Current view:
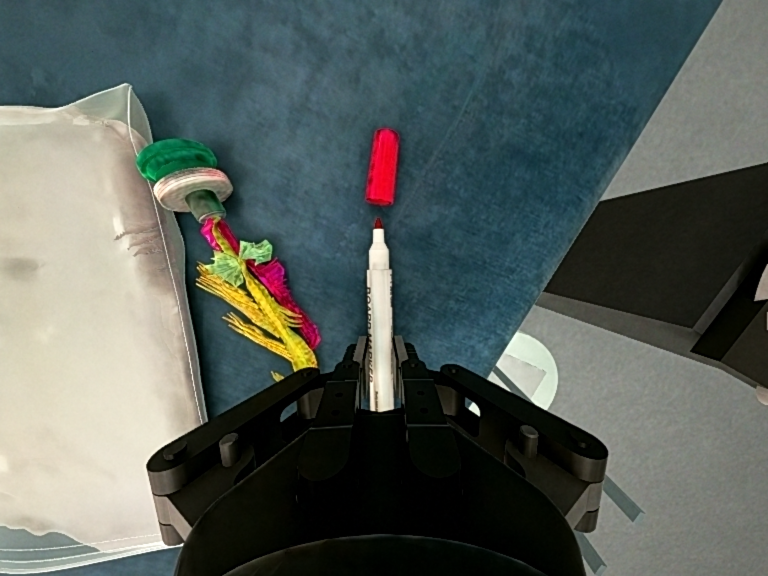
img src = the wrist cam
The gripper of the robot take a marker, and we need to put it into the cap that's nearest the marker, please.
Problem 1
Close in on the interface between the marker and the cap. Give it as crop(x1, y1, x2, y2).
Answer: crop(340, 180, 440, 280)
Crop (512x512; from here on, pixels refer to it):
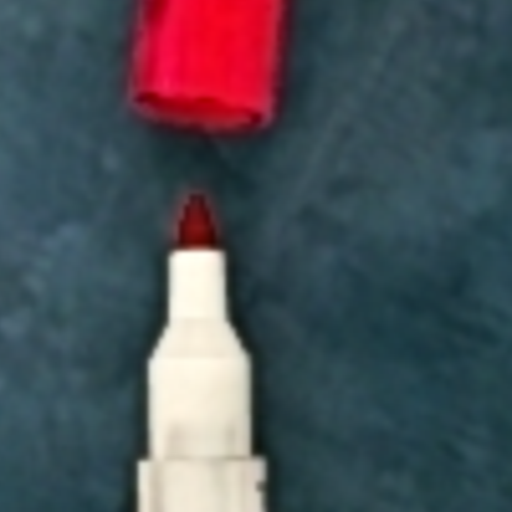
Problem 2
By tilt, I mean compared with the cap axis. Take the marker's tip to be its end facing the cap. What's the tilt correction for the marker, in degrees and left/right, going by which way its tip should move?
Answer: 8° right
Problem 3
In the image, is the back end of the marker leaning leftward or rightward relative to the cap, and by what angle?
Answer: Rightward, 8°
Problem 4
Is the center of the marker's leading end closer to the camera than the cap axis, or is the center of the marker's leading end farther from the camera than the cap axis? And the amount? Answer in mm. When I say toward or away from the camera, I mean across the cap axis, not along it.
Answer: Can't tell exactly from this view: somewhere between 4.0 mm closer and 9.0 mm farther. I'd look again from closer, or from another side.
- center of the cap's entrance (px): (201, 112)
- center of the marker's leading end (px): (195, 195)
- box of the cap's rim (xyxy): [148, 98, 253, 124]
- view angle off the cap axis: 79°
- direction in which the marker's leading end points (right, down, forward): [-0.02, -1.00, -0.09]
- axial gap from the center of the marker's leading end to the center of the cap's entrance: 10.0 mm
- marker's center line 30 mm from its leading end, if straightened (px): (166, 440)
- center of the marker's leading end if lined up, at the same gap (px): (191, 196)
